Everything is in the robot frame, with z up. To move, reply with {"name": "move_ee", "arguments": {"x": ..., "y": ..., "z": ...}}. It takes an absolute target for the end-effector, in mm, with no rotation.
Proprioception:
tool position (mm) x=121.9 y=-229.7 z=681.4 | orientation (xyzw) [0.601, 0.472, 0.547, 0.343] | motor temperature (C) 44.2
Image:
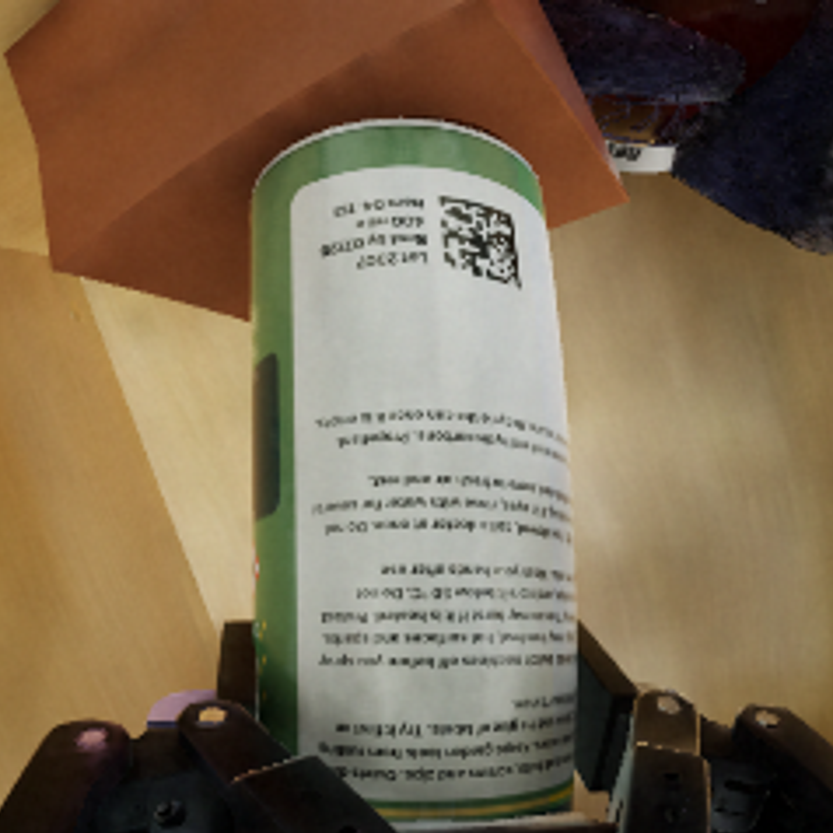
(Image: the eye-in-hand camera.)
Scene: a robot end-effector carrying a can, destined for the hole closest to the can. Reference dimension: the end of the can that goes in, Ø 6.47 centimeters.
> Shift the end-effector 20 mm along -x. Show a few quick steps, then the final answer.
Now at x=121.9 y=-229.7 z=681.4
Move by x=-20.0 y=0.0 z=0.0
x: 121.9 - 20.0 = 101.9
y: -229.7 + 0.0 = -229.7
z: 681.4 + 0.0 = 681.4
Answer: {"name": "move_ee", "arguments": {"x": 101.9, "y": -229.7, "z": 681.4}}
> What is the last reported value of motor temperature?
44.2 C
